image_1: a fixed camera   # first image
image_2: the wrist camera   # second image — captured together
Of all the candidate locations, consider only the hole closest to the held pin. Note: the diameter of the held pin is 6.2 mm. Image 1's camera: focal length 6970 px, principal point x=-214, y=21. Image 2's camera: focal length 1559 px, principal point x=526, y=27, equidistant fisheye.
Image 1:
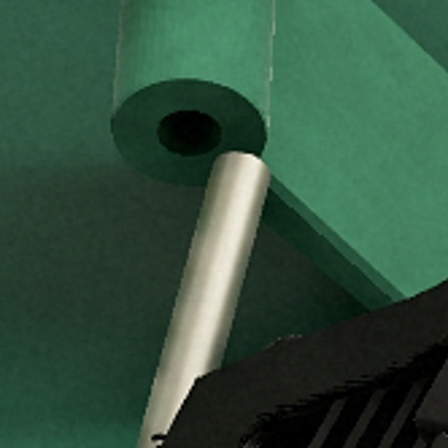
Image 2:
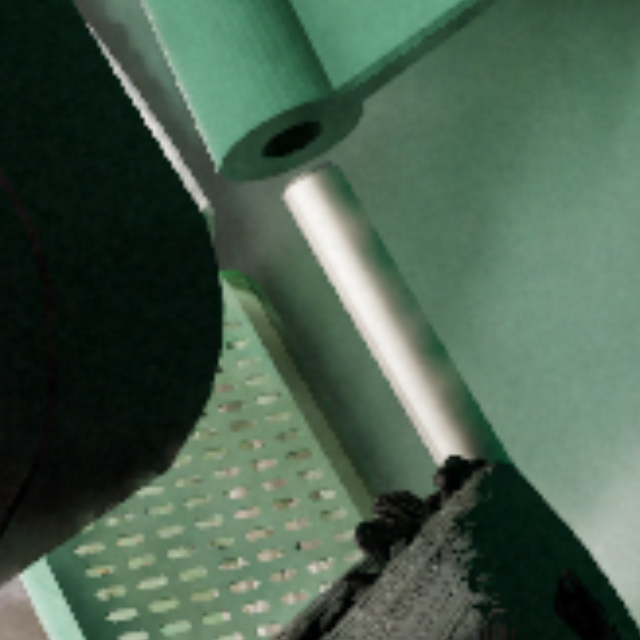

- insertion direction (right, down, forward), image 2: [-0.46, -0.81, 0.35]
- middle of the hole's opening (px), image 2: x=292, y=140
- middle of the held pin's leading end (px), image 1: x=243, y=166
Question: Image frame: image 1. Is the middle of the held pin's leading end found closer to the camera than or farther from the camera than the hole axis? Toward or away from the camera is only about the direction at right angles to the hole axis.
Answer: closer
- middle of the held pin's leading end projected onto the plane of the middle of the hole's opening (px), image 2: x=281, y=120
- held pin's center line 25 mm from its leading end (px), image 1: x=191, y=356
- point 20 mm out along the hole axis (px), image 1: x=179, y=272
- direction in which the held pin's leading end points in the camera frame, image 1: [0.25, -0.76, 0.60]
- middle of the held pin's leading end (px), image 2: x=307, y=175
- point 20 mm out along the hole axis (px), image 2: x=377, y=313
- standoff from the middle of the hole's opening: 6 mm
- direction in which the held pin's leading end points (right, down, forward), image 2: [-0.51, -0.84, 0.16]
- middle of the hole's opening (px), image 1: x=189, y=133
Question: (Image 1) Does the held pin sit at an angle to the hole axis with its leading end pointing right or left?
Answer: right
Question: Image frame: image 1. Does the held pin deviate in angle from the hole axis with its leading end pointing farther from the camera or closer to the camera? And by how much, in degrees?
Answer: closer, 6.7 degrees
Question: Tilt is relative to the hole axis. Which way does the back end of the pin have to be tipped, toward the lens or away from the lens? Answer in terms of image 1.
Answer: Toward the lens
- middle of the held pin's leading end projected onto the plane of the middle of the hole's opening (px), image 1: x=245, y=123
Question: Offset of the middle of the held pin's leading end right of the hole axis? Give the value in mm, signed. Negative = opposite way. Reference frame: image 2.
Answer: 0
